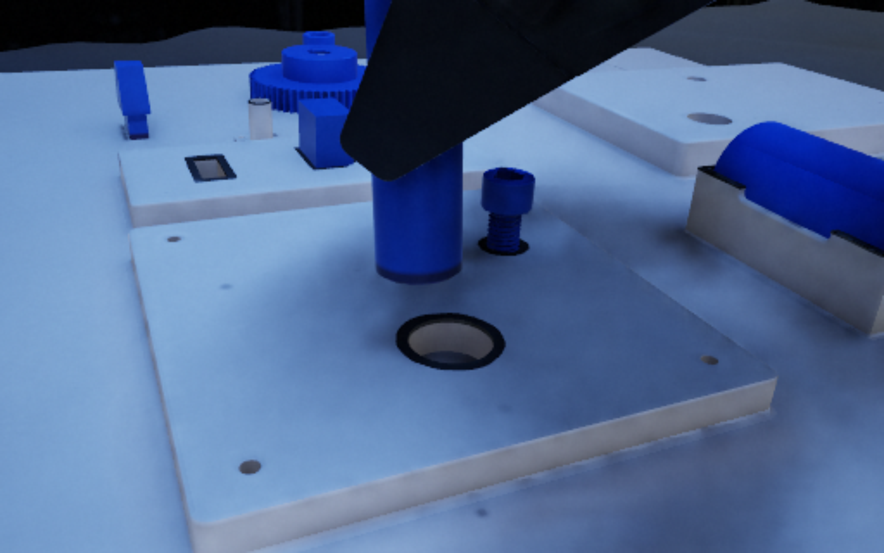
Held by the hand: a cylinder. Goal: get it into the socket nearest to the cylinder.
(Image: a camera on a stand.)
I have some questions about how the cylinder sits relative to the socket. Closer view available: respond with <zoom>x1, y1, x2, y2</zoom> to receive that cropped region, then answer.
<zoom>220, 120, 580, 480</zoom>
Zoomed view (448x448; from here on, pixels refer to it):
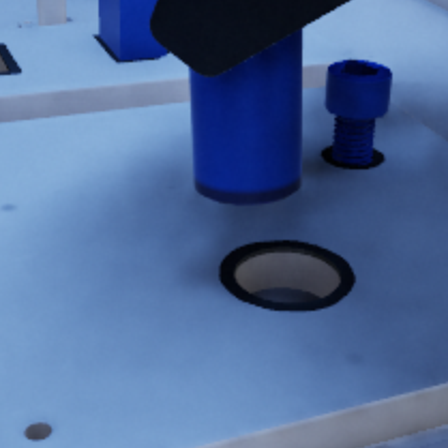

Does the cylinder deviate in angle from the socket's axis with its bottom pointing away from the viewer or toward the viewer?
toward

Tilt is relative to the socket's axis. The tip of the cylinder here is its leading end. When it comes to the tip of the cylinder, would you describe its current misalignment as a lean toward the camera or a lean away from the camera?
Toward

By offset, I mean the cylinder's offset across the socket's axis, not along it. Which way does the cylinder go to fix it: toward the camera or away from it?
Away from the camera, 4.0 mm.

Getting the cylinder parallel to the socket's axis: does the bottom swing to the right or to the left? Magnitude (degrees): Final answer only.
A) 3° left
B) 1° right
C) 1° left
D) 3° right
A

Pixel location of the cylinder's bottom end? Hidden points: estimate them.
(247, 185)

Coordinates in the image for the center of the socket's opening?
(287, 273)

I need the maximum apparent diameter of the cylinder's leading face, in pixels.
108

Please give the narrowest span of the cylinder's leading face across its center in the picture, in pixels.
40

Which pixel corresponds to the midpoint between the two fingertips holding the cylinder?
(198, 46)

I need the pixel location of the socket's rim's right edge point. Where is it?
(341, 276)

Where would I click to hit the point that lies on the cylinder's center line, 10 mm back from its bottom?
(246, 122)

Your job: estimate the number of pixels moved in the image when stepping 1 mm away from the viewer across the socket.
3.2

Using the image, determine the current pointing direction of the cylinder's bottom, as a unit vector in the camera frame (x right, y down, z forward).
[0.01, 0.93, 0.38]

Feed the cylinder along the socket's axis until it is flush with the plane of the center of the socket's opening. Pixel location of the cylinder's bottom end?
(244, 284)

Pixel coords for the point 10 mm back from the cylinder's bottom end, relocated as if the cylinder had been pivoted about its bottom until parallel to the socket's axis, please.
(250, 123)

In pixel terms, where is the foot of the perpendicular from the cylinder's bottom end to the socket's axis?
(293, 176)

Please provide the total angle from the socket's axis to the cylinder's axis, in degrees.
6
